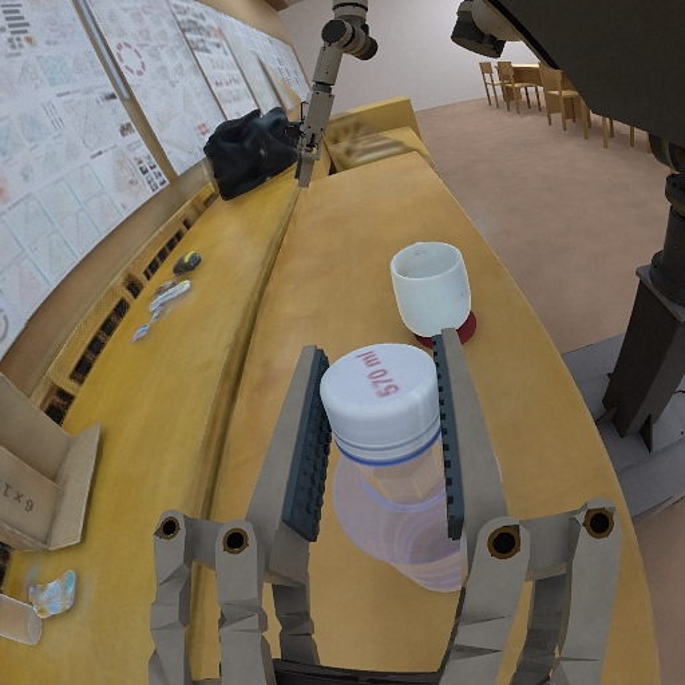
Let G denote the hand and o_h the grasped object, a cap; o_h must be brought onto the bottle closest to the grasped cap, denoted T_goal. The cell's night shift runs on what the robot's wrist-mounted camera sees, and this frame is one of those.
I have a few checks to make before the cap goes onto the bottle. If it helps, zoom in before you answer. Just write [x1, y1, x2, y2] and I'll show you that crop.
[270, 370, 450, 550]
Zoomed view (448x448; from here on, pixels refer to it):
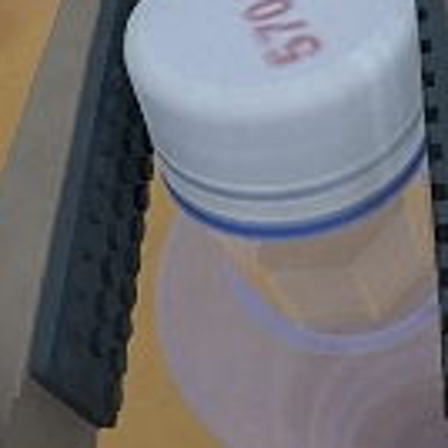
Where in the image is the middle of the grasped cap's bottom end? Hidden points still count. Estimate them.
[294, 138]
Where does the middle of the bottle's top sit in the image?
[309, 184]
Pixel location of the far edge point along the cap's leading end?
[253, 64]
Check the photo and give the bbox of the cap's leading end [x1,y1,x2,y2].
[161, 53, 431, 244]
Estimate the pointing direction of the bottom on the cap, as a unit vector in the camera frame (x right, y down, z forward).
[0.23, 0.85, 0.47]
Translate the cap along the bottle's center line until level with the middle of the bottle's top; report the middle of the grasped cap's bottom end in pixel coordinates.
[305, 161]
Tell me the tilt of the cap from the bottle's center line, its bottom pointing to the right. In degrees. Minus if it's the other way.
-10
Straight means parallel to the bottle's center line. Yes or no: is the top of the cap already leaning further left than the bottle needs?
no
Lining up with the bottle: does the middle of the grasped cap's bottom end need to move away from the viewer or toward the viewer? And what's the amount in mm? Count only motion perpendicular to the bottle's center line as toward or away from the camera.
toward, 3.5 mm
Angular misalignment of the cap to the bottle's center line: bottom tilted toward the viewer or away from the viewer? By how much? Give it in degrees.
toward, 12°
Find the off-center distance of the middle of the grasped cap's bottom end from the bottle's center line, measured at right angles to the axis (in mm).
3.6 mm
